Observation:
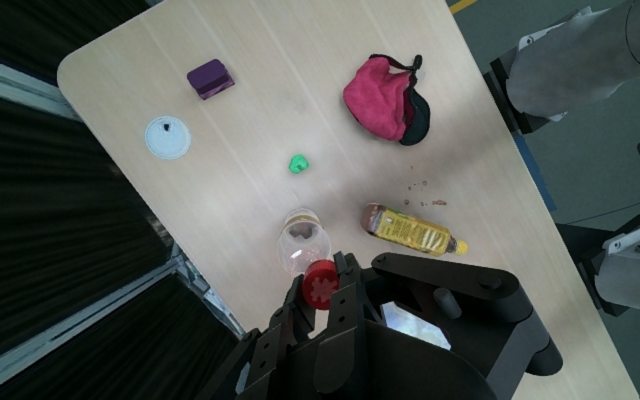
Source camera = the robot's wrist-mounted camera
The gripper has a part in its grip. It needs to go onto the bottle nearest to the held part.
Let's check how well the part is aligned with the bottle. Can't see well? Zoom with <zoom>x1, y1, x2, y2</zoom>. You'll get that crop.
<zoom>270, 210, 390, 330</zoom>
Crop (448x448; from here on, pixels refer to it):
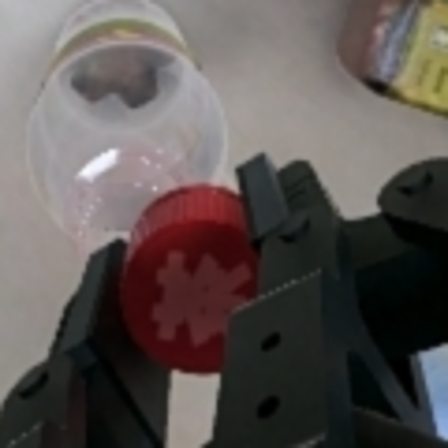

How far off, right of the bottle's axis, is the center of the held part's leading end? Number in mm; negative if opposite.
12.5

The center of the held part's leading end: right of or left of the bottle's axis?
Right

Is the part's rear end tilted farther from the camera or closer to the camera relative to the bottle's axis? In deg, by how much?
Closer, 1°

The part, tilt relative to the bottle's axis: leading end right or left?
Right
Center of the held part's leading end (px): [202, 257]
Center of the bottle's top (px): [136, 241]
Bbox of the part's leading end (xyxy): [126, 183, 277, 329]
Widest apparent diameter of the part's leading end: 150 px
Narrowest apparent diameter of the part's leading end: 145 px
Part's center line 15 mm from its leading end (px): [202, 297]
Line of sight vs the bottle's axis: 25°
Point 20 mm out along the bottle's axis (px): [140, 289]
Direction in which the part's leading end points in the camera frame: [0.02, -0.07, 1.00]
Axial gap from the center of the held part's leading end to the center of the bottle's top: 14.0 mm
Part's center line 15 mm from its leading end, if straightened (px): [212, 297]
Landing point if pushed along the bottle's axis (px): [193, 226]
